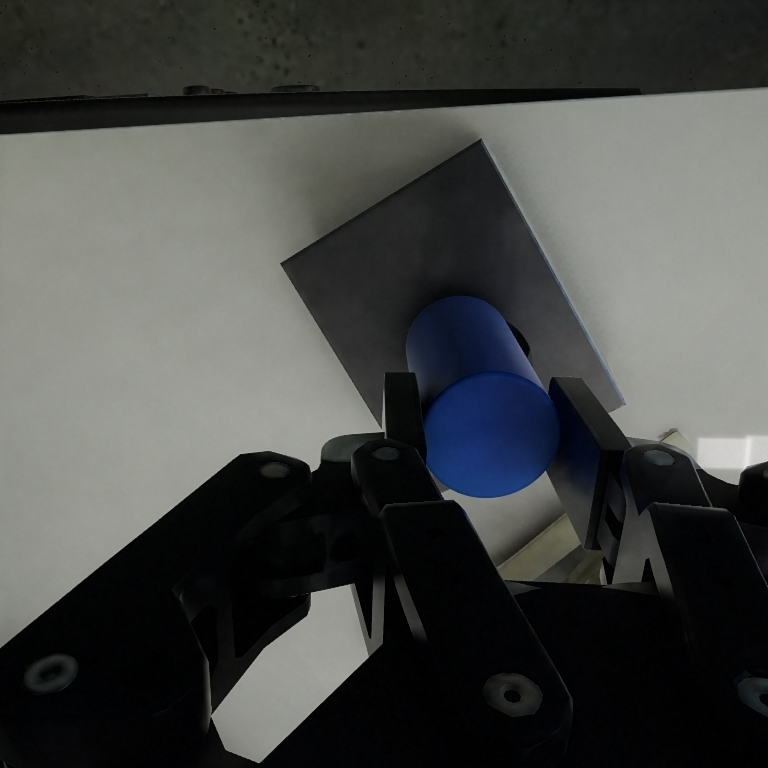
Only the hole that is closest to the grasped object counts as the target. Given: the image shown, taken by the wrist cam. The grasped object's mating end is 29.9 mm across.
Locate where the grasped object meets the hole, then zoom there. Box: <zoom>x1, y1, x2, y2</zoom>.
<zoom>240, 220, 560, 540</zoom>
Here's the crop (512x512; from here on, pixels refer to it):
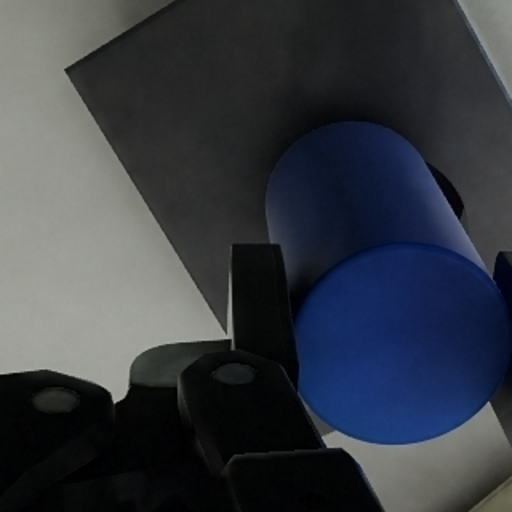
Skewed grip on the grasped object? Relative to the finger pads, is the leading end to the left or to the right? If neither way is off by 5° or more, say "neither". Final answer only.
neither
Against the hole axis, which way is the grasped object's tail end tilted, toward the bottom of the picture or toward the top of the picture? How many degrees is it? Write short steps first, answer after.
Leading end at (348, 201)
50 mm back along its center line: (388, 320)
If it were straight, that would be at (323, 287)
The difference has a component of 32.3 px toward the bottom of the picture
At about 6.84 px/mm, that's 32.3 / 6.84 = 4.7 mm
Its tail end leans asin(4.7 / 50) = 5° that way, so its leading end points toward the top of the picture
=> Down, 5°
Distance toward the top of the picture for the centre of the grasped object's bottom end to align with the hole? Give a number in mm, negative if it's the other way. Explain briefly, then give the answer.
Leading end at (348, 201), hole at (382, 234)
Gap along the axis ≈ 3.1 mm
Pushed straight in, it lands at (350, 197)
Its miss has a component of 34.9 px toward the top of the picture
Scale that way ≈ 5.38 px/mm
Offset = 34.9 / 5.38 = 6.5 mm
=> -6.5
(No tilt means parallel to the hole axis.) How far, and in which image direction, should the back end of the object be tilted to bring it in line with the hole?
11° to the left
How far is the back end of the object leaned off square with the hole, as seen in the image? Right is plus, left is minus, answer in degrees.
11°
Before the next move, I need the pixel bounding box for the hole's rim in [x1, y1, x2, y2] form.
[298, 150, 468, 314]
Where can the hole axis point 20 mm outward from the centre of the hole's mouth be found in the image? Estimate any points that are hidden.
(377, 265)
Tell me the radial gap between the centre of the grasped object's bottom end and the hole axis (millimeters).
8.9 mm
